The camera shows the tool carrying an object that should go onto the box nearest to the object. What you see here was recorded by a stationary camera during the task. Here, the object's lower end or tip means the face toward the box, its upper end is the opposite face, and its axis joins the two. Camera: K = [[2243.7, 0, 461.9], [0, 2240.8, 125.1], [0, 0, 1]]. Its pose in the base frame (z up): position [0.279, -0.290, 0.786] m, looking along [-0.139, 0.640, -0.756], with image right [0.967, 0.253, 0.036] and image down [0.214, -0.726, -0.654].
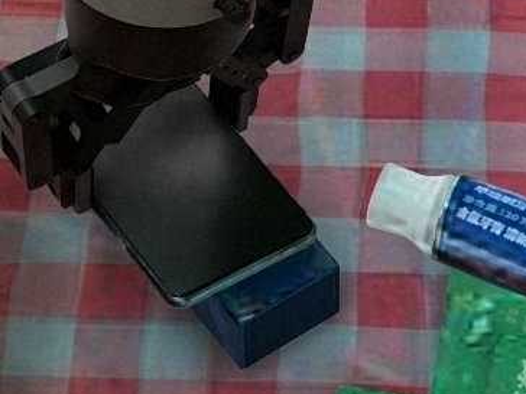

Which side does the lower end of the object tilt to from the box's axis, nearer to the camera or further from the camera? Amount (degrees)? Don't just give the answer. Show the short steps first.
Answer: Lower end at (153, 158)
10 mm back along its center line: (151, 143)
If it were straight, that would be at (151, 143)
The difference has a component of 0.3 px further from the camera
At about 1.74 px/mm, that's 0.3 / 1.74 = 0.2 mm
Its upper end leans asin(0.2 / 10) = 1° that way, so its lower end points nearer to the camera
=> 1° nearer
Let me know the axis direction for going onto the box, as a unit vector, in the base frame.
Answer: [0.00, 0.00, -1.00]
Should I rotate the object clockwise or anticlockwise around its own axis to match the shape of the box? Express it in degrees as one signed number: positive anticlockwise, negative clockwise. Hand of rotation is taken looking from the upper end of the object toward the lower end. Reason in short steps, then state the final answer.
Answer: Across its lower end, its midline runs from (79, 195) to (225, 123)
Matched to the box, that would run from (80, 196) to (224, 122)
So it's rolled about 1° clockwise
=> +1
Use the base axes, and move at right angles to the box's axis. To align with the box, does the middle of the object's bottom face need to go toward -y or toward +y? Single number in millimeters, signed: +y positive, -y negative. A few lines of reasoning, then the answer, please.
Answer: Move to the right ≈ 16.9 mm, along [0.92, 0.40, 0.00]
Move further from the camera ≈ 4.8 mm, along [-0.40, 0.92, 0.00]
y: 16.9 × 0.4 + 4.8 × 0.92 = 11.2 mm
=> +11.2
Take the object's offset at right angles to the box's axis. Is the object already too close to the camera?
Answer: Yes
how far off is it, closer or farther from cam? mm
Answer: closer, 4.8 mm
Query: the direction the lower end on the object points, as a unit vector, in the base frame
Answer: [0.02, -0.01, -1.00]
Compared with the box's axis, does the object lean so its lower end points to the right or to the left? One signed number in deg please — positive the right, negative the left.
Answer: +1
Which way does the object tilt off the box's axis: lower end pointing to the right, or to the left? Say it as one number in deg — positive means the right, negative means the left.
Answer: +1
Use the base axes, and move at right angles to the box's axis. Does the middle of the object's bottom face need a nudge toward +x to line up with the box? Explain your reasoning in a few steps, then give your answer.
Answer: Move to the right ≈ 16.9 mm, along [0.92, 0.40, 0.00]
Move further from the camera ≈ 4.8 mm, along [-0.40, 0.92, 0.00]
x: 16.9 × 0.92 + 4.8 × -0.4 = 13.6 mm
=> Yes
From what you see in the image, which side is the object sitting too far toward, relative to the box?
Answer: The left
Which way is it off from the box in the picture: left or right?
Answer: Left
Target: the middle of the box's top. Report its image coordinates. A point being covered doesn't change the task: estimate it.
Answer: (193, 176)
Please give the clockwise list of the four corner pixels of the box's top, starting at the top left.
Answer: (49, 94), (152, 43), (346, 263), (239, 323)
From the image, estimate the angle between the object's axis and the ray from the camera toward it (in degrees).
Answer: 41
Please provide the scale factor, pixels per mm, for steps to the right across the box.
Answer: 2.3
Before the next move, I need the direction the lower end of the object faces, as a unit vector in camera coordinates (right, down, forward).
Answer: [-0.02, 0.66, 0.75]
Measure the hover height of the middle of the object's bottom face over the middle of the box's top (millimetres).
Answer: 20.6
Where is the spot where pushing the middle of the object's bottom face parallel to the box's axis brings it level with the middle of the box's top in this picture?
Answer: (156, 188)
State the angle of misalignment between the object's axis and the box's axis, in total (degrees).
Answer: 1
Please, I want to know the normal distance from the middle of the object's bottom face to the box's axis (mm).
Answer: 17.5
